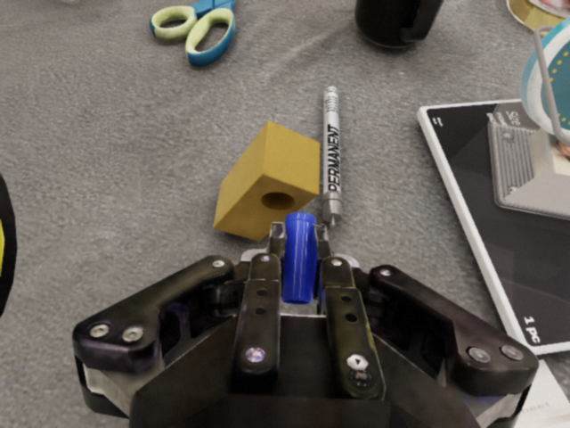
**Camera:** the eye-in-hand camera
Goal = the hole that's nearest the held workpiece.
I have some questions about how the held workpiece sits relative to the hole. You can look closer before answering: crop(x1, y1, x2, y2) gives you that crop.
crop(210, 170, 370, 330)
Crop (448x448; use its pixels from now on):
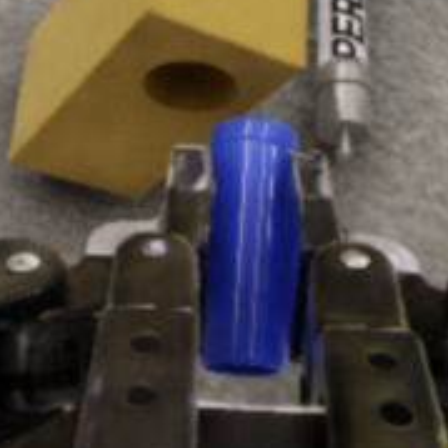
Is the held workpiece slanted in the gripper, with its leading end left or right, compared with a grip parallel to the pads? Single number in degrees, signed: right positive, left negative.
0.2
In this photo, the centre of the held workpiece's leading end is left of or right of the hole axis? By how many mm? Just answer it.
right, 13 mm
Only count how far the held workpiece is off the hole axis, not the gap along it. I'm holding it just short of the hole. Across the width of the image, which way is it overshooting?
To the right.
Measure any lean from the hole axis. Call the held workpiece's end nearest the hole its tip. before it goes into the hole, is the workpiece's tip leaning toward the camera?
yes
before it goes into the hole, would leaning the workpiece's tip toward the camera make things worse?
yes
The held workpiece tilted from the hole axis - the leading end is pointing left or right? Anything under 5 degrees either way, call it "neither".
neither
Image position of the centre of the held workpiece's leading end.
[253, 133]
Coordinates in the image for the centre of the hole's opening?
[190, 87]
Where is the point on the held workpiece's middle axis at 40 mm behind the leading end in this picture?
[243, 339]
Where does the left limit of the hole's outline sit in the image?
[142, 84]
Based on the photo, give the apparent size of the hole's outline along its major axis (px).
97 px
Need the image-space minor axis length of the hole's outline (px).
50 px
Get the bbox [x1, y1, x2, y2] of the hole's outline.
[142, 61, 239, 111]
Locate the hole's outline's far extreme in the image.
[190, 111]
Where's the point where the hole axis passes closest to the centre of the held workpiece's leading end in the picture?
[187, 129]
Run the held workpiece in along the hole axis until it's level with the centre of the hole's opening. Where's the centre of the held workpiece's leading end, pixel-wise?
[255, 90]
